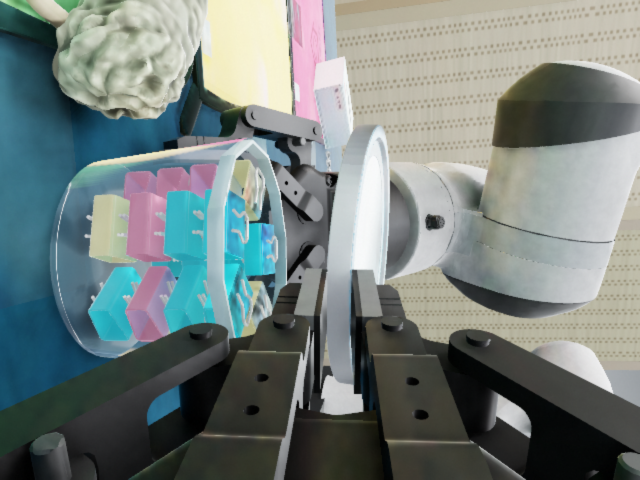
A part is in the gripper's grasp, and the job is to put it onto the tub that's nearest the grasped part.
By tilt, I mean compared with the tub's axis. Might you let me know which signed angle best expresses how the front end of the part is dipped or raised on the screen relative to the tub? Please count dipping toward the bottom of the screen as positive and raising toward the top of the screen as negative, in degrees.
-6°

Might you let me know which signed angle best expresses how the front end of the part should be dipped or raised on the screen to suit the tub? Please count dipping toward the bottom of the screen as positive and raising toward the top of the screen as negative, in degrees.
+6°

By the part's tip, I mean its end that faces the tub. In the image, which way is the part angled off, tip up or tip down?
Tip up

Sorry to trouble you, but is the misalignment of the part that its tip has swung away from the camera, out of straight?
Yes

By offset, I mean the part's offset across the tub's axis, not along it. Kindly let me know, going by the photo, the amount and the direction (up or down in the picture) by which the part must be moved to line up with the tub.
Up, 0.7 mm

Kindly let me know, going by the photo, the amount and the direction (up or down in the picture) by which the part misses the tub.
Down, 0.7 mm
